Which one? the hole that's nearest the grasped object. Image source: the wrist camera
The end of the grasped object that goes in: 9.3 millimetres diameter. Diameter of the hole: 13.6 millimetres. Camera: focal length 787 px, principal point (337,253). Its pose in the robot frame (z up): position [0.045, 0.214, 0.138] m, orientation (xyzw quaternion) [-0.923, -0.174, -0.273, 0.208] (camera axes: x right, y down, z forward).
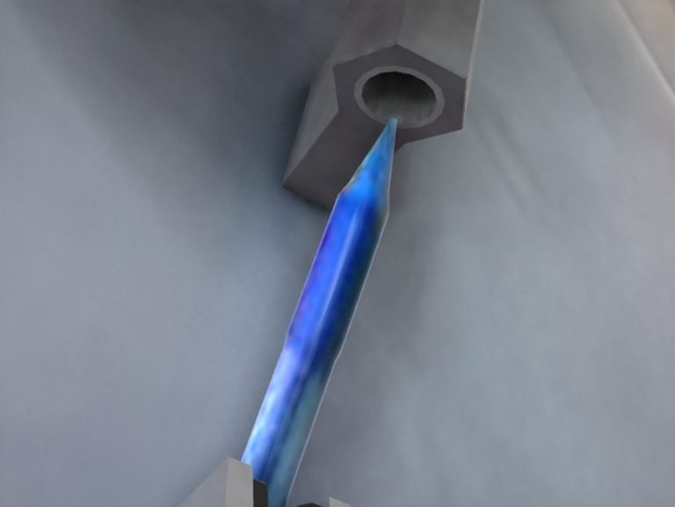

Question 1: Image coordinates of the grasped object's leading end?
(394,119)
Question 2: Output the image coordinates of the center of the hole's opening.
(398,98)
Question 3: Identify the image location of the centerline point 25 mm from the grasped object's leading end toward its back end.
(351,240)
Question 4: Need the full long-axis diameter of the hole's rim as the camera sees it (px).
76
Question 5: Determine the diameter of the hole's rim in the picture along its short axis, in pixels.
50
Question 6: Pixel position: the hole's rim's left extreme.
(361,90)
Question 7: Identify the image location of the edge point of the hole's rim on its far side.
(393,122)
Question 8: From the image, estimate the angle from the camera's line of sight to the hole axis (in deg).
49.5
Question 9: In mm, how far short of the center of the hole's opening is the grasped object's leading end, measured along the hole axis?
3 mm
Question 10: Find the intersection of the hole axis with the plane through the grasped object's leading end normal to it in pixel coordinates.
(396,110)
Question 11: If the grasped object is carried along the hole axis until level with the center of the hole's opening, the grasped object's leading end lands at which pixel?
(396,108)
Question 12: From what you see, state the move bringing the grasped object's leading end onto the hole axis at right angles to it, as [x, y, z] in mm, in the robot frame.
[-1.4, 0.0, 2.4]
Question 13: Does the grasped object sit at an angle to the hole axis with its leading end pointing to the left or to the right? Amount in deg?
5.8 degrees right
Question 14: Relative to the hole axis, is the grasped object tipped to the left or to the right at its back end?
Left
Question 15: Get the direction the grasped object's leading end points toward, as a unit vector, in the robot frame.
[0.01, 0.98, 0.18]
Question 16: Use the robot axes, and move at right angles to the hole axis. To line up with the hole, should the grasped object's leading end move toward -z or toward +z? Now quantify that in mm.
2 mm +z
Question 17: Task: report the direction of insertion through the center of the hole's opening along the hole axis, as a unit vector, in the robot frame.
[0.00, 1.00, 0.00]
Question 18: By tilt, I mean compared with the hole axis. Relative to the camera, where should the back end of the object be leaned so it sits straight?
Toward the camera
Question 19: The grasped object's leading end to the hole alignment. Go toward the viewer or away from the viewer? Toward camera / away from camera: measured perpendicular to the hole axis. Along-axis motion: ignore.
Toward
